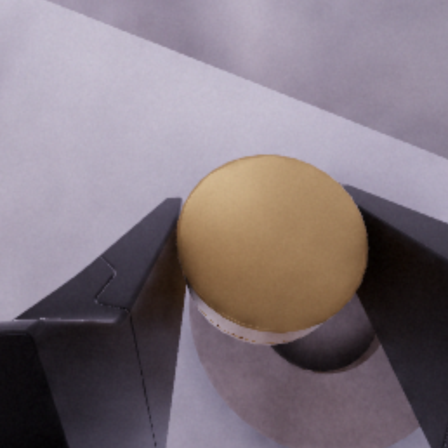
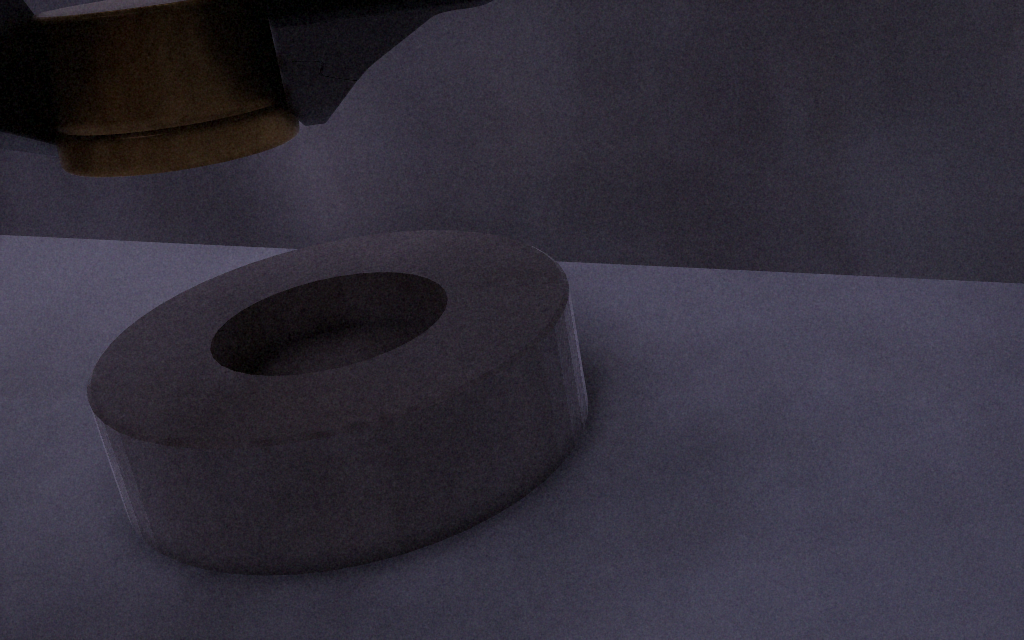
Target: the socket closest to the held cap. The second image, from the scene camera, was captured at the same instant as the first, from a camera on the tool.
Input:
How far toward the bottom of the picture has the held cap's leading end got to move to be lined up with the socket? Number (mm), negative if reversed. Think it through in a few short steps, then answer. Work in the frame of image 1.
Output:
Leading end at [261, 264], socket at [319, 302]
Gap along the axis ≈ 30.4 mm
Pushed straight in, it lands at [258, 280]
Its miss has a component of 22.8 px toward the top of the picture
Scale that way ≈ 3.36 px/mm
Offset = 22.8 / 3.36 = 6.8 mm
So: 6.8
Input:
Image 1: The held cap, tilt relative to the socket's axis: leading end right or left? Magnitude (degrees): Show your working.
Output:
Leading end at [261, 264]
20 mm back along its center line: [268, 238]
If it were straight, that would be at [264, 247]
The difference has a component of 4.7 px right
At about 4.98 px/mm, that's 4.7 / 4.98 = 0.9 mm
Its rear end leans asin(0.9 / 20) = 3° that way, so its leading end points left
So: Left, 3°
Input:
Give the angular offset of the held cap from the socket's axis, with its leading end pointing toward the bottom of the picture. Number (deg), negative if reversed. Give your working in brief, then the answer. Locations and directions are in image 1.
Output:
Leading end at [261, 264]
20 mm back along its center line: [268, 238]
If it were straight, that would be at [264, 247]
The difference has a component of 9.0 px toward the top of the picture
At about 4.88 px/mm, that's 9.0 / 4.88 = 1.8 mm
Its rear end leans asin(1.8 / 20) = 5° that way, so its leading end points toward the bottom of the picture
So: 5
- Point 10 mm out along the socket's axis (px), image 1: [325, 299]
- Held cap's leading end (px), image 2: [183, 150]
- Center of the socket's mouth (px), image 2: [329, 320]
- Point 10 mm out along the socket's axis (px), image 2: [315, 264]
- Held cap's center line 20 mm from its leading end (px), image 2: [157, 24]
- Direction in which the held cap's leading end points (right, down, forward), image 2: [0.12, 0.94, 0.32]
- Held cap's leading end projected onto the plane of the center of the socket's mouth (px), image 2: [231, 319]
